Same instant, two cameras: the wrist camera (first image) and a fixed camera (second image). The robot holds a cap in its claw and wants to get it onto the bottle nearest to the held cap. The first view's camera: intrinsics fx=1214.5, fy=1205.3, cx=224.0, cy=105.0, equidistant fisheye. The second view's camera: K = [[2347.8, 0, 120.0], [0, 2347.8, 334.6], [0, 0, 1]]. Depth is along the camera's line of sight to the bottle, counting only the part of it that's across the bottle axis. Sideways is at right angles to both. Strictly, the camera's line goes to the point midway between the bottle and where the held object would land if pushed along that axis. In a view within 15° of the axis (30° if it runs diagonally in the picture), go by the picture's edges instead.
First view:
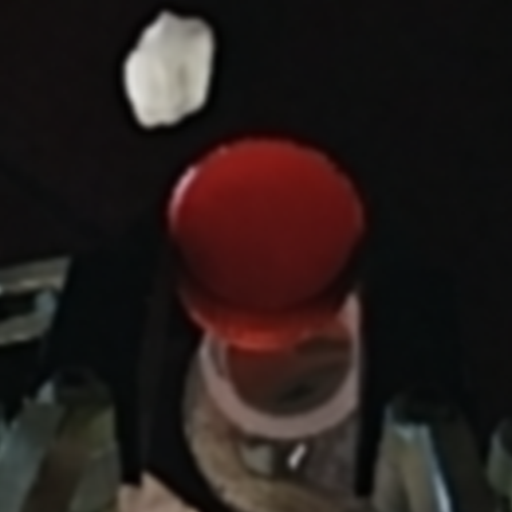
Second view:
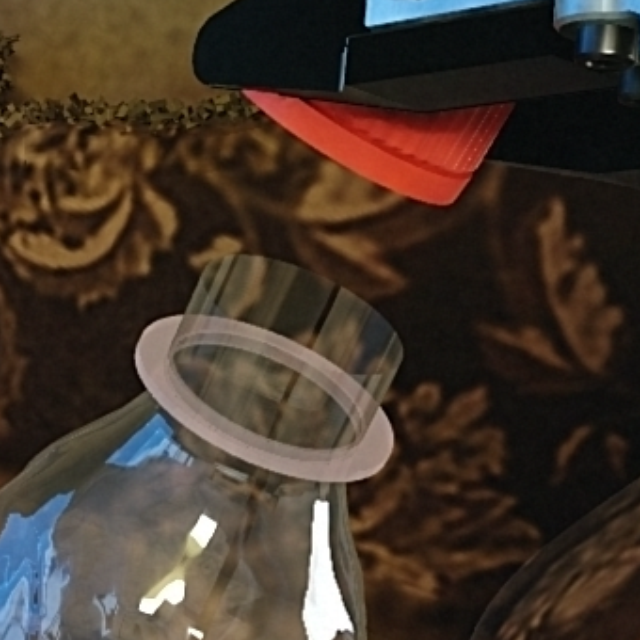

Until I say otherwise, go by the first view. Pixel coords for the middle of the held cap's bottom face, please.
[264, 260]
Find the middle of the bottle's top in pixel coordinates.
[286, 351]
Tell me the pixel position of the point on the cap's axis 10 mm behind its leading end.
[265, 239]
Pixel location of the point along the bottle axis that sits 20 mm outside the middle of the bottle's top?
[269, 321]
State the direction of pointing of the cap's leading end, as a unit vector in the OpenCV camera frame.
[0.02, 0.45, 0.89]
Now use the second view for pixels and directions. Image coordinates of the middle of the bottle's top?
[268, 388]
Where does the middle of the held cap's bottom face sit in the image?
[340, 130]
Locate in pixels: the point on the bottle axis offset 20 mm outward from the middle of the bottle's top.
[333, 245]
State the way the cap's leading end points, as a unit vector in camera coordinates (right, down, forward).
[-0.49, 0.81, 0.32]
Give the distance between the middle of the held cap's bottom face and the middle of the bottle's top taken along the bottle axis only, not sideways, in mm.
31.0 mm
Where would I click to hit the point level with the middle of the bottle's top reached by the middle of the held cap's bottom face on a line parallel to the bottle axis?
[240, 353]
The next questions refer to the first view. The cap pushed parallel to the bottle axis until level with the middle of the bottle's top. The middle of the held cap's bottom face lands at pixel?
[292, 314]
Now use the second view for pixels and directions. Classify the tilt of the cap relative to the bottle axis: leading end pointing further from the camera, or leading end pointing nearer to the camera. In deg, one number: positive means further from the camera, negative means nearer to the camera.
-8
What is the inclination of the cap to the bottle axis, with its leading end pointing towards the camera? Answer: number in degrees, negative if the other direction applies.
8
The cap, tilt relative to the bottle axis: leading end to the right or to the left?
Left
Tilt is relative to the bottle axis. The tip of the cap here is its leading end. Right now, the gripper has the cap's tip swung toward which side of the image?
Left
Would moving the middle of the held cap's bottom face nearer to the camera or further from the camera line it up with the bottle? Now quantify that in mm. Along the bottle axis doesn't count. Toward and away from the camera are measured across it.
Nearer, 5.6 mm
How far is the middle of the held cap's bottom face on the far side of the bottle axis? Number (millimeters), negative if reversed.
5.6
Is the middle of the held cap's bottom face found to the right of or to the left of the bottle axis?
Left
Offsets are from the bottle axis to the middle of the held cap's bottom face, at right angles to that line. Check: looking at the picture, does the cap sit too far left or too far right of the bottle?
Too far left
